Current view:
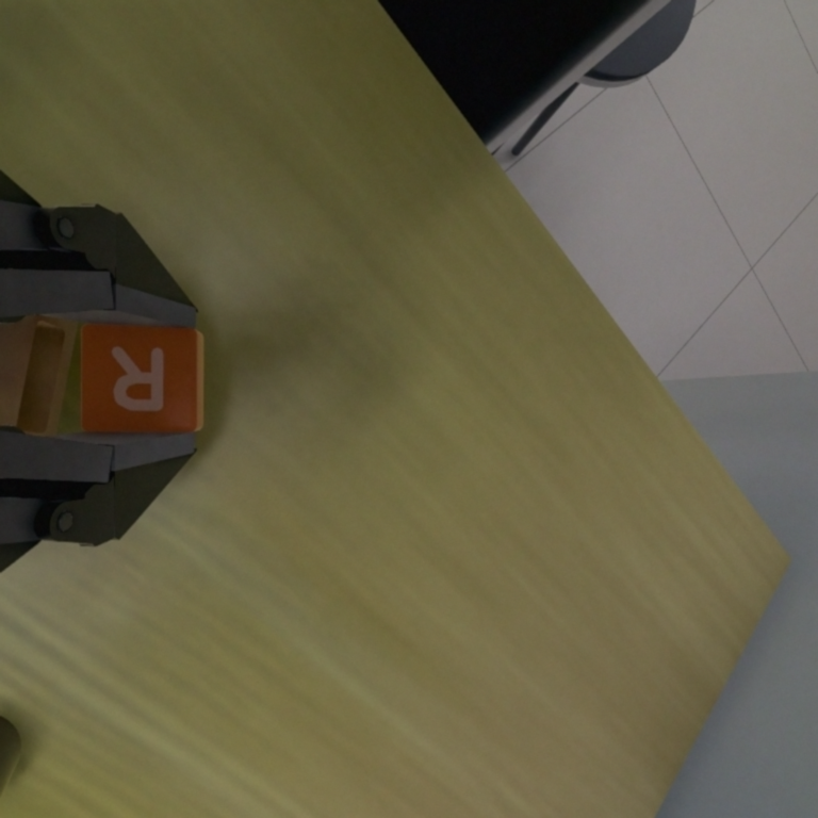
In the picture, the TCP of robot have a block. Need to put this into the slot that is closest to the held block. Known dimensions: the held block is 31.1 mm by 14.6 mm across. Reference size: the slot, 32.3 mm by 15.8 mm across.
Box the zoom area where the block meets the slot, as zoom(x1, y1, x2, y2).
zoom(0, 150, 320, 470)
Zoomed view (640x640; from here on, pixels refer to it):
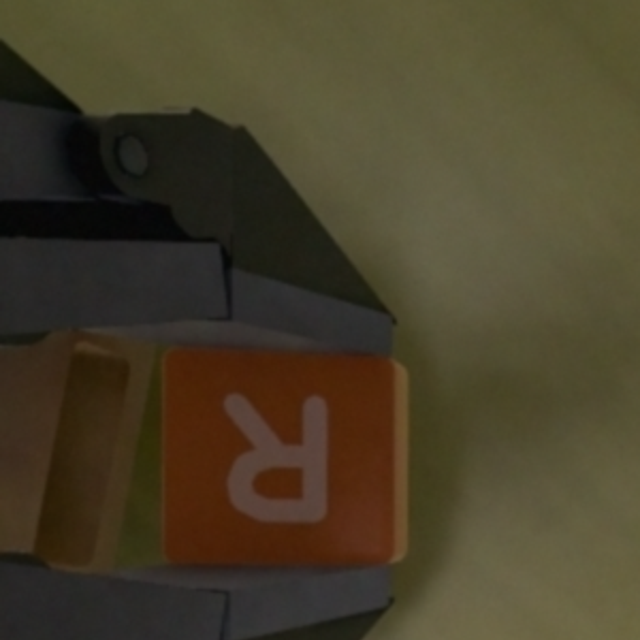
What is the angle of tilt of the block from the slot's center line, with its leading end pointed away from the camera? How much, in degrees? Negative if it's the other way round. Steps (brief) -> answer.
If it were straight, the block would be seen about 66° from end-on
It's seen about 71° from end-on
Its rear end leans 71 - 66 = 5° further from the camera, so its leading end points nearer to the camera
=> -5
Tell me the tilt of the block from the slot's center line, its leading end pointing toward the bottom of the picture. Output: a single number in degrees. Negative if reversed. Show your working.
Leading end at (177, 457)
30 mm back along its center line: (394, 461)
If it were straight, that would be at (387, 490)
The difference has a component of 29.3 px toward the top of the picture
At about 6.62 px/mm, that's 29.3 / 6.62 = 4.4 mm
Its rear end leans asin(4.4 / 30) = 8° that way, so its leading end points toward the bottom of the picture
=> 8
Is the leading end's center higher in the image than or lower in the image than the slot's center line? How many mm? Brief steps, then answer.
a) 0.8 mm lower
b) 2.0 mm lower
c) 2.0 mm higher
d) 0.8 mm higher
Leading end at (177, 457), slot at (83, 457)
Gap along the axis ≈ 12.8 mm
Pushed straight in, it lands at (84, 443)
Its miss has a component of 14.1 px toward the top of the picture
Scale that way ≈ 6.9 px/mm
Offset = 14.1 / 6.9 = 2.0 mm
=> c
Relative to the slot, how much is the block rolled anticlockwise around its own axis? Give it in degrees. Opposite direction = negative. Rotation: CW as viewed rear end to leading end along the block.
4
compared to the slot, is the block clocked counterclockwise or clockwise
counterclockwise
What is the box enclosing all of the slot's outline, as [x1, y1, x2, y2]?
[28, 337, 132, 568]
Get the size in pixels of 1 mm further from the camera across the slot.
3.9
